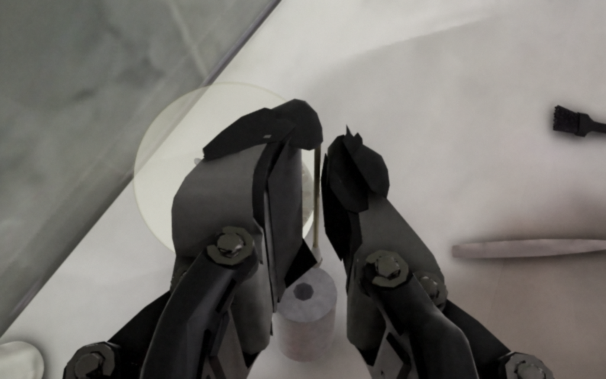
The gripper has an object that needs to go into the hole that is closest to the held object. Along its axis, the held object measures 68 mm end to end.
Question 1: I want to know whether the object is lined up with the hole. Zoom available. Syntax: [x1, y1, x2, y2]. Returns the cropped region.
[260, 200, 380, 320]
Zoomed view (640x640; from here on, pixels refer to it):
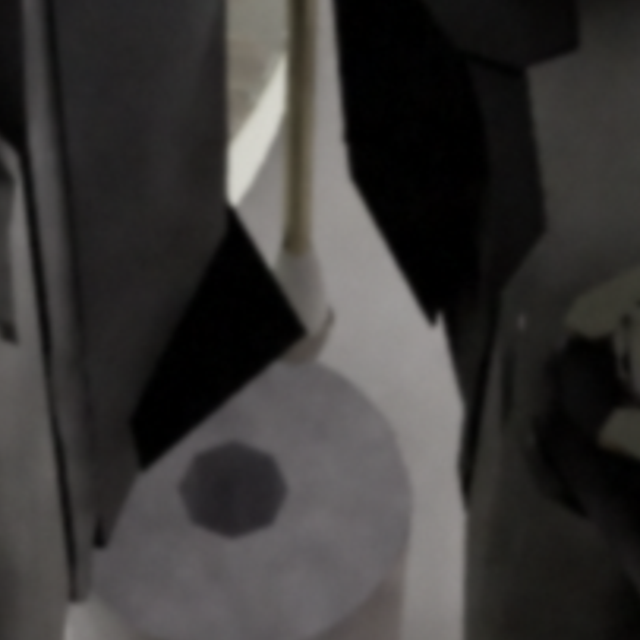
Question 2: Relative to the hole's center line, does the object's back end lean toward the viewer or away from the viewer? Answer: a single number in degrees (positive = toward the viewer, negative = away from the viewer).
-1
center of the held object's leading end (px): (294, 351)
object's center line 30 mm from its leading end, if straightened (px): (299, 89)
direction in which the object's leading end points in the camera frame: [0.01, 0.72, 0.70]
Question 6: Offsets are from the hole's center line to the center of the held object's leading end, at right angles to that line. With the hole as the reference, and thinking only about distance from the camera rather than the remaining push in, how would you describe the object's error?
Further from the camera than the target
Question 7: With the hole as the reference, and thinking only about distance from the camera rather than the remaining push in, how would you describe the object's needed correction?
Closer to the camera
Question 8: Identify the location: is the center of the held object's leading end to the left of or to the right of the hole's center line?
right
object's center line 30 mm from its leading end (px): (300, 84)
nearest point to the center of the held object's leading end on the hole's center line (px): (231, 403)
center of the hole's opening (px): (233, 489)
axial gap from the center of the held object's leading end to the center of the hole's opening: 11.8 mm
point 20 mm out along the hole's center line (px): (230, 339)
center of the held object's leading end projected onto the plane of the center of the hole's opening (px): (293, 438)
